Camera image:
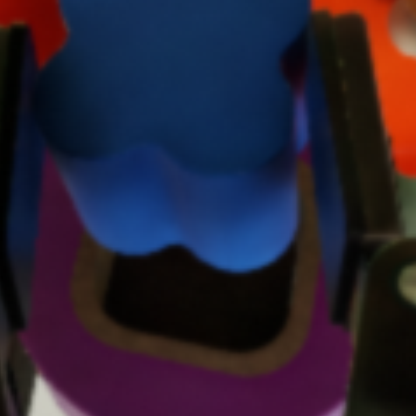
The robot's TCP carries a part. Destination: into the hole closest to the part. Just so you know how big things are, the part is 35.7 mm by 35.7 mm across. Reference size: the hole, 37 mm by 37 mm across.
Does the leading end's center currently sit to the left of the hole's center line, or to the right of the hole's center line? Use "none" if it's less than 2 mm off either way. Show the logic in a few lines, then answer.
Leading end at [195, 160], hole at [199, 245]
Gap along the axis ≈ 32.5 mm
Pushed straight in, it lands at [196, 226]
Its miss has a component of 3.1 px to the left
Scale that way ≈ 5.32 px/mm
Offset = 3.1 / 5.32 = 0.6 mm
Final answer: none
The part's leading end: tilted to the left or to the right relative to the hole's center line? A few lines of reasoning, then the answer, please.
Leading end at [195, 160]
30 mm back along its center line: [178, 79]
If it were straight, that would be at [194, 79]
The difference has a component of 16.4 px to the left
At about 7.01 px/mm, that's 16.4 / 7.01 = 2.3 mm
Its rear end leans asin(2.3 / 30) = 4° that way, so its leading end points to the right
Final answer: right
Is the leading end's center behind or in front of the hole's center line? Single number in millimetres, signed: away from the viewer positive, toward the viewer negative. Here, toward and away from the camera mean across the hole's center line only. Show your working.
Leading end at [195, 160], hole at [199, 245]
Gap along the axis ≈ 32.5 mm
Pushed straight in, it lands at [196, 226]
Its miss has a component of 18.4 px away from the viewer
Scale that way ≈ 5.07 px/mm
Offset = 18.4 / 5.07 = 3.6 mm
Final answer: 3.6
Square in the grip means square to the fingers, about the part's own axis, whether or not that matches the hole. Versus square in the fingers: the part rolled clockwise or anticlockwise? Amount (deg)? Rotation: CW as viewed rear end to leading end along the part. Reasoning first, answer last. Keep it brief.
Across its leading end, its midline runs from [91, 146] to [304, 175]
Square in the fingers, that would run from [89, 166] to [305, 154]
So it's rolled about 12° clockwise
Final answer: clockwise, 12 degrees
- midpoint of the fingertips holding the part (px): [170, 52]
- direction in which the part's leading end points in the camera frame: [0.18, 0.48, 0.86]
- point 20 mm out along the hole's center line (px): [199, 207]
